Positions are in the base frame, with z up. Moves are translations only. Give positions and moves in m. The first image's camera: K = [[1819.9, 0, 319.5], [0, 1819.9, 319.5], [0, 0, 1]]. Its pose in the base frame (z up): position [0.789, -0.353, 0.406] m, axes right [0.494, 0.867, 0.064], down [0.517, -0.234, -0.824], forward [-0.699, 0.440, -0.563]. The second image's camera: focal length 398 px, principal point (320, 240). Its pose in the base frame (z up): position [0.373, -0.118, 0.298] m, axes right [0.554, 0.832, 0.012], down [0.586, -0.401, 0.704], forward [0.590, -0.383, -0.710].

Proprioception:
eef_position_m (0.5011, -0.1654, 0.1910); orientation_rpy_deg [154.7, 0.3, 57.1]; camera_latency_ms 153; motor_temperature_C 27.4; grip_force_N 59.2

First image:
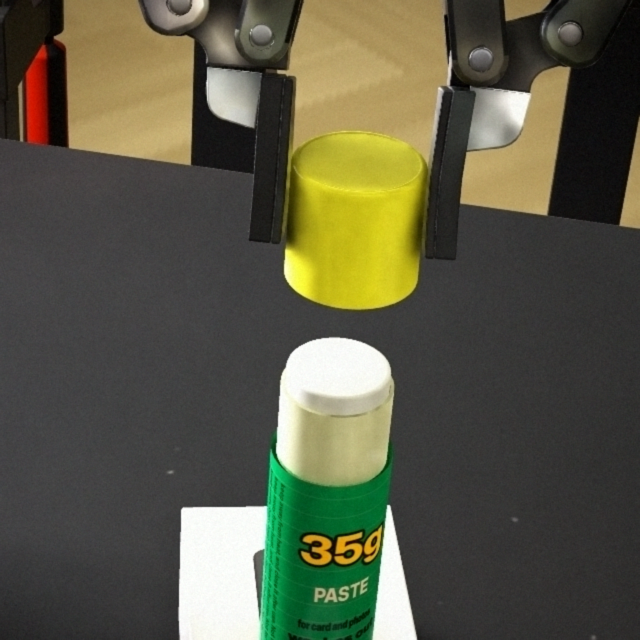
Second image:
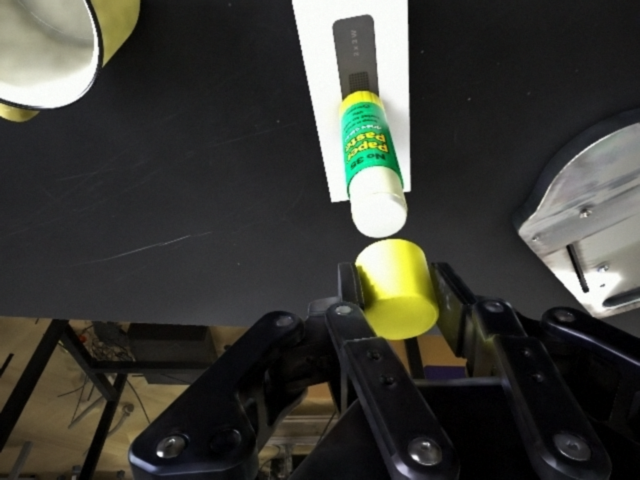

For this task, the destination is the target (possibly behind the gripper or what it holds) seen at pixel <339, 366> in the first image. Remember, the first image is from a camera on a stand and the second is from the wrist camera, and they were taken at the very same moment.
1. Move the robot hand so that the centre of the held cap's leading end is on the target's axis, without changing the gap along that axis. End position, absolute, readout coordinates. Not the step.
(0.4994, -0.1653, 0.1910)
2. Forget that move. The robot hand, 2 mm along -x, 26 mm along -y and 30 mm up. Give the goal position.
(0.4991, -0.1914, 0.2210)
